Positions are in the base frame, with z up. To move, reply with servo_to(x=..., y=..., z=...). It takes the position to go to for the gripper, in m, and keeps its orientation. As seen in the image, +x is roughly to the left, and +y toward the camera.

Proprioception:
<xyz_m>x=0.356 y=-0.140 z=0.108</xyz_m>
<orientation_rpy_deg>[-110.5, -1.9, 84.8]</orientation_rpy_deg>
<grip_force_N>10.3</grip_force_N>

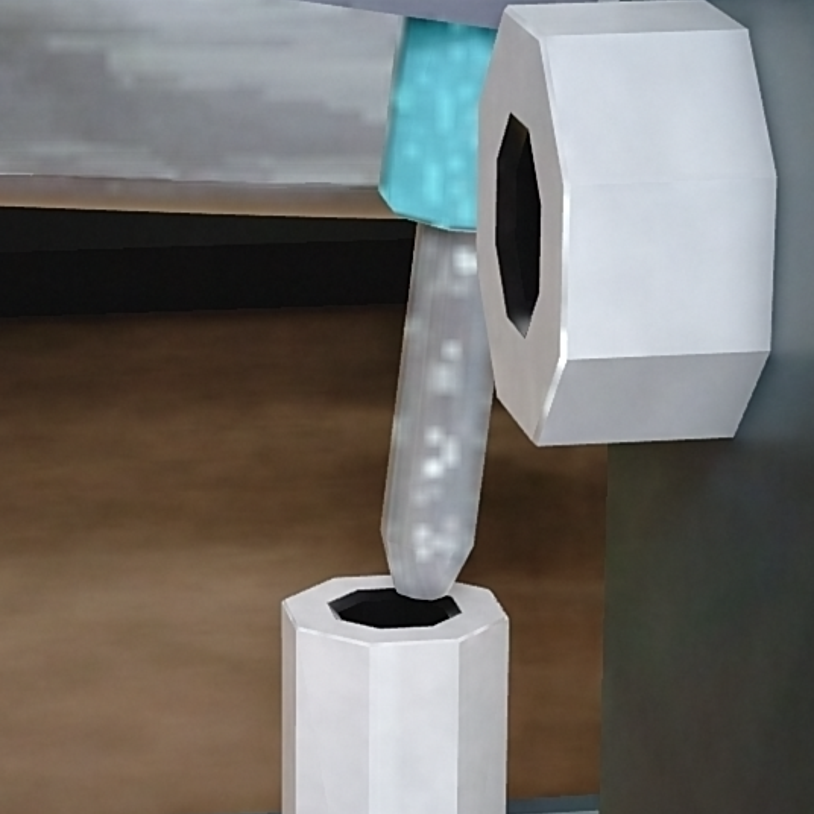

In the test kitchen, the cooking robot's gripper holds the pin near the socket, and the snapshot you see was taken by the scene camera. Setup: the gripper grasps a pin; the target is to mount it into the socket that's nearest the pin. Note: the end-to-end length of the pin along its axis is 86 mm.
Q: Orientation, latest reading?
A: [-110.5, -1.9, 84.8]
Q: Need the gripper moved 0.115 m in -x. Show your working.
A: Now at x=0.356 y=-0.140 z=0.108
Move by x=-0.115 y=0.000 z=0.000
x: 0.356 - 0.115 = 0.241
y: -0.140 + 0.000 = -0.140
z: 0.108 + 0.000 = 0.108
So: servo_to(x=0.241, y=-0.140, z=0.108)
